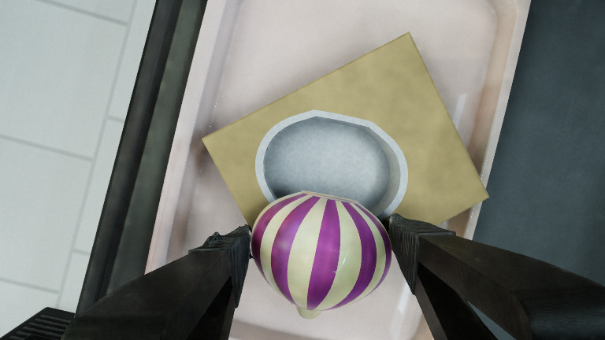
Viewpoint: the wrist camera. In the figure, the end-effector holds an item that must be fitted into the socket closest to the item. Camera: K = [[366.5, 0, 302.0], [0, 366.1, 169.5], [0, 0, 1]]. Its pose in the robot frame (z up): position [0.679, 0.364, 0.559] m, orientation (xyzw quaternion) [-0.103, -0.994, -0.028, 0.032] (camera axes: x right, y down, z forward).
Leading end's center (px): x=319, y=247
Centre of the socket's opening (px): x=332, y=174
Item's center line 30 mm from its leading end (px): x=325, y=265
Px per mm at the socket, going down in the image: 2.4
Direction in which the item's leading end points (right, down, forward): [-0.02, 0.00, 1.00]
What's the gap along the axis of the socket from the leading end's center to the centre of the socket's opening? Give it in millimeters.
Unclear from nearly end-on: about 0 to 16 mm. A side view would settle it.
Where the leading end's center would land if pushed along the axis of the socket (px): x=318, y=245
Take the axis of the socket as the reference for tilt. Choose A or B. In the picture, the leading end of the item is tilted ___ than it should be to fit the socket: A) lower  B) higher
A
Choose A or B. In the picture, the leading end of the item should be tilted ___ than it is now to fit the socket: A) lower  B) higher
B
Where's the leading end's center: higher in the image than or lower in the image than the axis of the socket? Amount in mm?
Lower, 30 mm
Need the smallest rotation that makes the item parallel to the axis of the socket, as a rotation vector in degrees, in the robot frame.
[-4, -2, 0]
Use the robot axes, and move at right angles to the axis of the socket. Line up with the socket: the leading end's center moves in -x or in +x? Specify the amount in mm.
-x, 11 mm
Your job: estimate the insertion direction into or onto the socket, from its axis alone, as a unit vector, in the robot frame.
[0.00, 0.00, -1.00]
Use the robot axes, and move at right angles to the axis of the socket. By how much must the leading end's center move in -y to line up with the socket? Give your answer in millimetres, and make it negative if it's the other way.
28
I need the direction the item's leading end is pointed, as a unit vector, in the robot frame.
[-0.04, 0.06, -1.00]
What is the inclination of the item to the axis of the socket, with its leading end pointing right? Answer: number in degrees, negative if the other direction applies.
3
